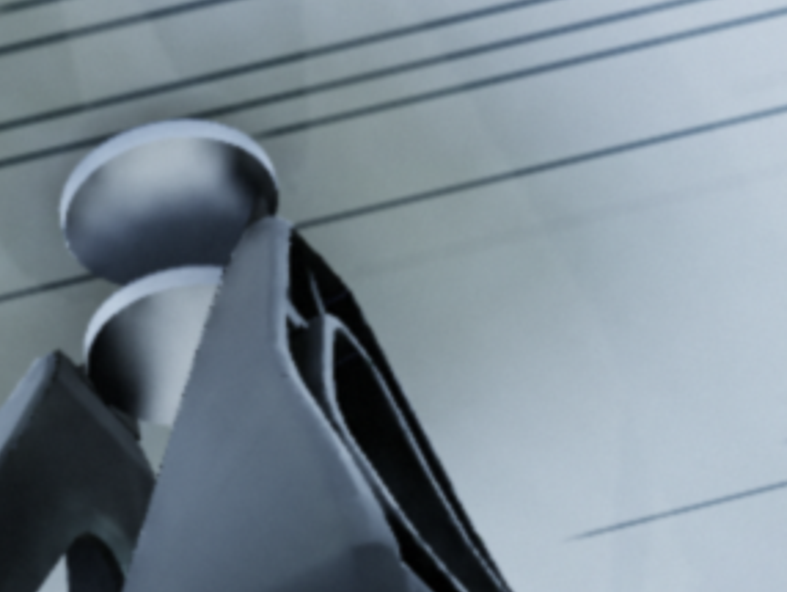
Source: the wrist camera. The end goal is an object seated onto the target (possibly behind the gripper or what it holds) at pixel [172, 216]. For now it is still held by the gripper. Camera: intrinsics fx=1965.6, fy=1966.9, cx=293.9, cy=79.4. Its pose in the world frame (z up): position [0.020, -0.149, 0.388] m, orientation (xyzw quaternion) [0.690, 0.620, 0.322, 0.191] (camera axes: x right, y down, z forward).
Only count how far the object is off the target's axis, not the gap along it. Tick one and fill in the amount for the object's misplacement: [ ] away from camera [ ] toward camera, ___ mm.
Away from camera, 12 mm
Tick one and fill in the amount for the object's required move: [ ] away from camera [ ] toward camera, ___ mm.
Toward camera, 12 mm
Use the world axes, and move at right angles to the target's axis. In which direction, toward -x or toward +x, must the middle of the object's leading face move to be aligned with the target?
-x
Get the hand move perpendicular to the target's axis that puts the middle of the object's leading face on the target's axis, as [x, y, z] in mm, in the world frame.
[-11.9, -0.3, 0.0]
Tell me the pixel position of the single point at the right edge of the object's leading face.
[294, 313]
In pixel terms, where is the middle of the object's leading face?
[190, 332]
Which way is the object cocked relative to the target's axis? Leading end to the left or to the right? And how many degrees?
4 deg right
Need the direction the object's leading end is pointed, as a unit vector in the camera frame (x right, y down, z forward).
[-0.13, -0.66, 0.74]
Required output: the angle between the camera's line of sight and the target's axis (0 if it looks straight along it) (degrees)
47
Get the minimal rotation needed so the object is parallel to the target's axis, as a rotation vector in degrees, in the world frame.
[-5, 1, 0]
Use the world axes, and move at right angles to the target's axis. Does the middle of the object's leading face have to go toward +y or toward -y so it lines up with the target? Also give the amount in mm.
0 mm
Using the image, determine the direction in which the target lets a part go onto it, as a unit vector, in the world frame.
[0.00, 0.00, -1.00]
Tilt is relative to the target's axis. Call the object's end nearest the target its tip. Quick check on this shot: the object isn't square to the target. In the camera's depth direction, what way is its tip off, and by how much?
Away from the camera, 2°
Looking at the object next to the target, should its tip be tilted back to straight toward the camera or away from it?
Its tip should be tilted back toward the camera.
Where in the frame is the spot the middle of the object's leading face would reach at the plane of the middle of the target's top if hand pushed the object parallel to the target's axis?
[184, 302]
